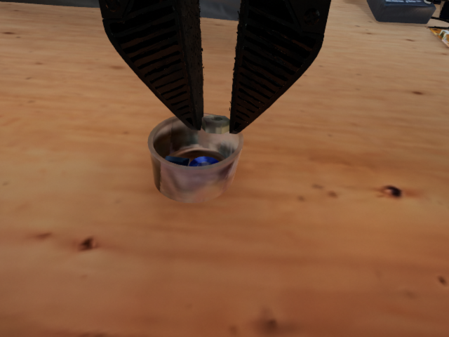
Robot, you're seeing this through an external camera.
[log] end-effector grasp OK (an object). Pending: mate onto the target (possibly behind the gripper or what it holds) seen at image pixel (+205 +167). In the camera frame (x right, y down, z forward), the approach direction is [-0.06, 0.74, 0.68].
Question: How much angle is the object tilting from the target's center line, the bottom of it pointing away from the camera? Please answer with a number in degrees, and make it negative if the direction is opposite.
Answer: -16
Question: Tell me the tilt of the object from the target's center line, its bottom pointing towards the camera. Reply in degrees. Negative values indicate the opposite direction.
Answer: 16
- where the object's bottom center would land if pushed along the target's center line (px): (214, 160)
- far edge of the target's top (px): (205, 156)
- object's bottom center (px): (215, 129)
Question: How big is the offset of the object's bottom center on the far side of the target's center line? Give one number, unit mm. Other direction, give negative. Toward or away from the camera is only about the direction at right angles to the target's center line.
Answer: 4.7
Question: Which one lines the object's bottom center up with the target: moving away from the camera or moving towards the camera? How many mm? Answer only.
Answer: towards, 4.7 mm
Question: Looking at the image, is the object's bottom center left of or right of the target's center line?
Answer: right
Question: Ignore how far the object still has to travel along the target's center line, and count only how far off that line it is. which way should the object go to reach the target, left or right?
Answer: left
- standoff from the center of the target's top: 18.9 mm
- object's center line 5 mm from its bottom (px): (216, 118)
